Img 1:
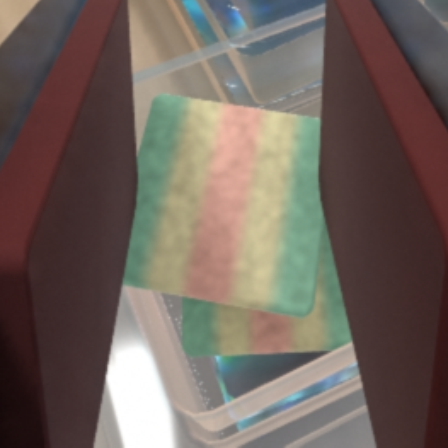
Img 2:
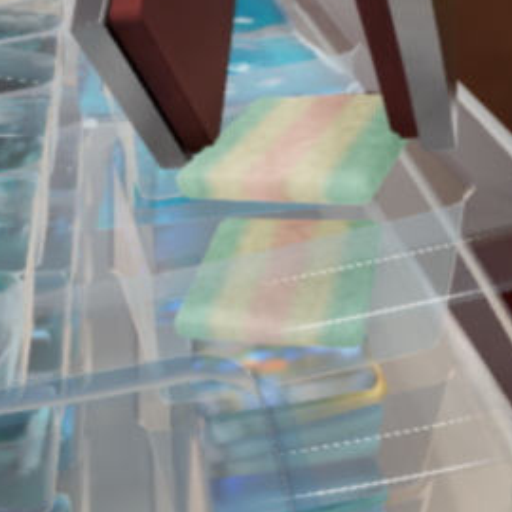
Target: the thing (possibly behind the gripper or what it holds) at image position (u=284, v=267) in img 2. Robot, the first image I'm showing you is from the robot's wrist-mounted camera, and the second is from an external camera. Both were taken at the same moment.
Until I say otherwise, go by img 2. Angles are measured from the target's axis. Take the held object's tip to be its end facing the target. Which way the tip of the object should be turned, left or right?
It should be turned to the left.
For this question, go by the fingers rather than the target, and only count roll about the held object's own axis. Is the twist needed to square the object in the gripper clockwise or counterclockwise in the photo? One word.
counterclockwise
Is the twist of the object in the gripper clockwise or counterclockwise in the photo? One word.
clockwise
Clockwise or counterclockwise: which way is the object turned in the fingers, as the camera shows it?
clockwise
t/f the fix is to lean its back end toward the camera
true
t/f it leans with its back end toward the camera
false
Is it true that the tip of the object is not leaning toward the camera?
No
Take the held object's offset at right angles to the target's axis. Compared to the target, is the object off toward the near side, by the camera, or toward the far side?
Toward the near side, 1.0 mm.
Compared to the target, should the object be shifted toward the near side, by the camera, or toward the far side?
Toward the far side, 1.0 mm.
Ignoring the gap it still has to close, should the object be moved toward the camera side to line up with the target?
No
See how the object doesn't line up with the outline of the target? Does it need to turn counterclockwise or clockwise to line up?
counterclockwise
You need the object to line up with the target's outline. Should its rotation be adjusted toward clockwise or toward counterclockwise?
It should be adjusted toward counterclockwise.
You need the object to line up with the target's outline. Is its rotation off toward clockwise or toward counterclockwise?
It's off toward clockwise.
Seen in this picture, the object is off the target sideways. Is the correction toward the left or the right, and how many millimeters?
Toward the left, 3.7 mm
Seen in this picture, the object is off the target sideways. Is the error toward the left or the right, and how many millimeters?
Toward the right, 3.7 mm
